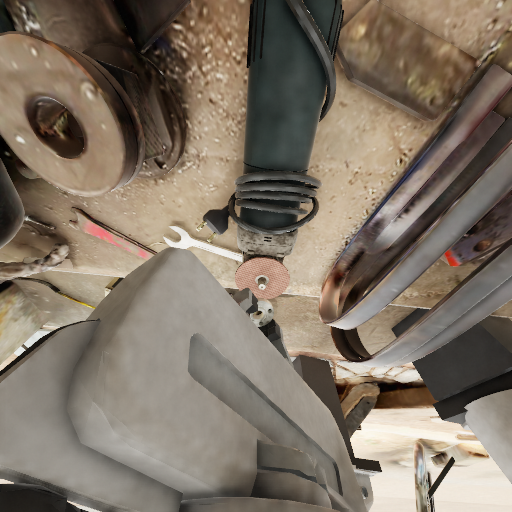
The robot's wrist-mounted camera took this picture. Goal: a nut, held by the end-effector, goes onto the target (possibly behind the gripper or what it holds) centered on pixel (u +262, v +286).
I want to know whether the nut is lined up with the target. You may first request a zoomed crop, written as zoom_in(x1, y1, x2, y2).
zoom_in(210, 260, 310, 360)
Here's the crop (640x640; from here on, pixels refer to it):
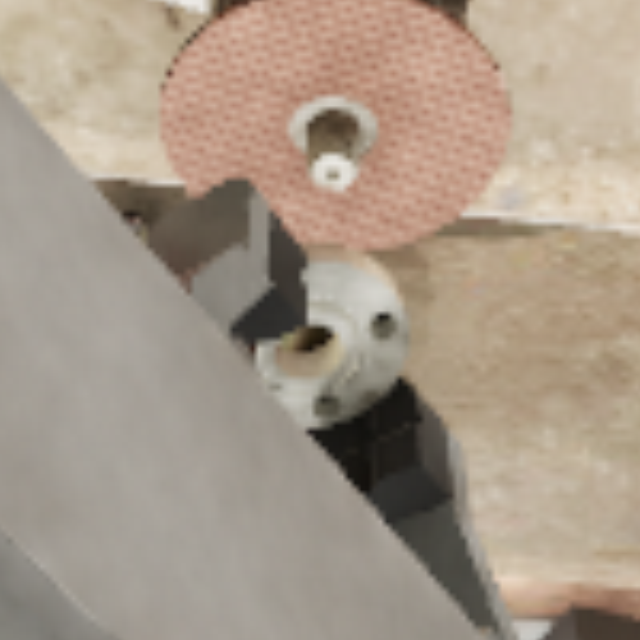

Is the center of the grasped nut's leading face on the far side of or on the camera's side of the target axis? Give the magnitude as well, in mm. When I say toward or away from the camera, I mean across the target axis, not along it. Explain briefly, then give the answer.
Leading end at (304,326), target at (333,172)
Gap along the axis ≈ 35.5 mm
Pushed straight on, it lands at (310,162)
Its miss has a component of 10.0 px towards the camera
Scale that way ≈ 4.26 px/mm
Offset = 10.0 / 4.26 = 2.3 mm
Answer: 2.3 mm to the camera's side

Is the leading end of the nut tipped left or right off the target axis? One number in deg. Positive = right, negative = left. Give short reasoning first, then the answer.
Leading end at (304,326)
10 mm back along its center line: (312,370)
If it were straight, that would be at (302,382)
The difference has a component of 10.4 px right
At about 7.05 px/mm, that's 10.4 / 7.05 = 1.5 mm
Its back end leans asin(1.5 / 10) = 9° that way, so its leading end points left
Answer: -9

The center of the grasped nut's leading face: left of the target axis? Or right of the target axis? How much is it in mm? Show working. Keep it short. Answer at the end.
Leading end at (304,326), target at (333,172)
Gap along the axis ≈ 35.5 mm
Pushed straight on, it lands at (310,162)
Its miss has a component of 23.7 px left
Scale that way ≈ 5.78 px/mm
Offset = 23.7 / 5.78 = 4.1 mm
Answer: 4.1 mm left

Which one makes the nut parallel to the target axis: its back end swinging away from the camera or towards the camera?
away
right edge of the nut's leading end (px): (403,319)
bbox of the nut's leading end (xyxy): [203, 240, 402, 406]
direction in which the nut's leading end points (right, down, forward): [-0.12, -0.36, 0.92]
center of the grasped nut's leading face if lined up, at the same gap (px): (331,337)
